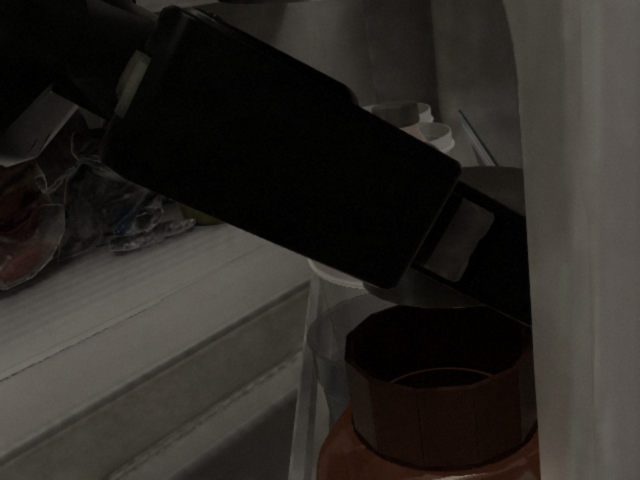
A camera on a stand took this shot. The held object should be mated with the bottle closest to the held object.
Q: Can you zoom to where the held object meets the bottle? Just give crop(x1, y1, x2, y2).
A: crop(280, 120, 640, 480)
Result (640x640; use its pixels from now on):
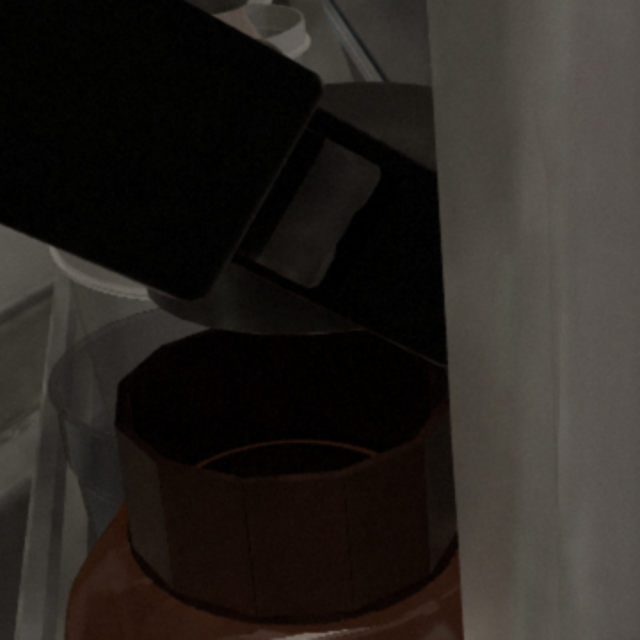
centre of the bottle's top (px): [278, 388]
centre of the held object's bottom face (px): [319, 266]
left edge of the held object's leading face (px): [145, 282]
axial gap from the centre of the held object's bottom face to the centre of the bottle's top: 9 mm
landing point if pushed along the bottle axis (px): [323, 318]

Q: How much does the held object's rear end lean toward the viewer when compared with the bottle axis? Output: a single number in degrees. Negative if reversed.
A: -4

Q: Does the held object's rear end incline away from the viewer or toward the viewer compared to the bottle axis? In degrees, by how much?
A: away, 4°

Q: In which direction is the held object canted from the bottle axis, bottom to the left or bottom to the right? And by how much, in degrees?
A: right, 1°

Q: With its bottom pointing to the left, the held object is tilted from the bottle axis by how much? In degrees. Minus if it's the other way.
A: -1

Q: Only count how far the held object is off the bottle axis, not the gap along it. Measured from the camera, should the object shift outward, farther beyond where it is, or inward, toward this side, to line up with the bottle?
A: Inward

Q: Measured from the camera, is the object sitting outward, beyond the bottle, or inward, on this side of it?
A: Outward
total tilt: 4°
